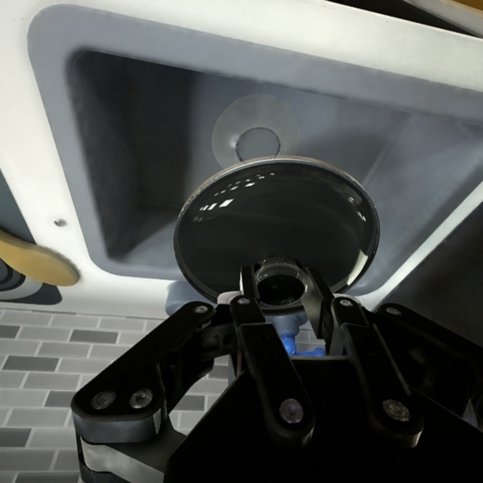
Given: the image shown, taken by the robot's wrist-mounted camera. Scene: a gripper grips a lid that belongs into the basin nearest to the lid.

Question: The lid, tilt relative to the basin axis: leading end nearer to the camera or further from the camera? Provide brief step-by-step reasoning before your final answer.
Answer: If it were straight, the lid would be seen about 49° from end-on
It's seen about 44° from end-on
Its back end leans 49 - 44 = 5° nearer to the camera, so its leading end points further from the camera
Answer: Further
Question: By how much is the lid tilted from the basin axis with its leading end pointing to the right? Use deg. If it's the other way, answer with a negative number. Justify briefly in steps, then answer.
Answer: Leading end at (274, 246)
30 mm back along its center line: (278, 283)
If it were straight, that would be at (279, 286)
The difference has a component of 0.0 px to the left
At about 1.79 px/mm, that's 0.0 / 1.79 = 0.0 mm
Its back end leans asin(0.0 / 30) = 0° that way
Answer: 0
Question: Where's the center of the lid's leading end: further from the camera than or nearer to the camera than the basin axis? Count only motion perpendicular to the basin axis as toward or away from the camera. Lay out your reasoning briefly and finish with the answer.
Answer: Leading end at (274, 246), basin at (268, 211)
Gap along the axis ≈ 27.1 mm
Pushed straight in, it lands at (270, 217)
Its miss has a component of 6.7 px further from the camera
Scale that way ≈ 1.07 px/mm
Offset = 6.7 / 1.07 = 6.3 mm
Answer: Further
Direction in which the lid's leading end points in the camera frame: [0.00, -0.68, 0.74]
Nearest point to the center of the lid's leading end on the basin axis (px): (272, 240)
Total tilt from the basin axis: 5°
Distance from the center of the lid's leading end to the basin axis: 6.3 mm
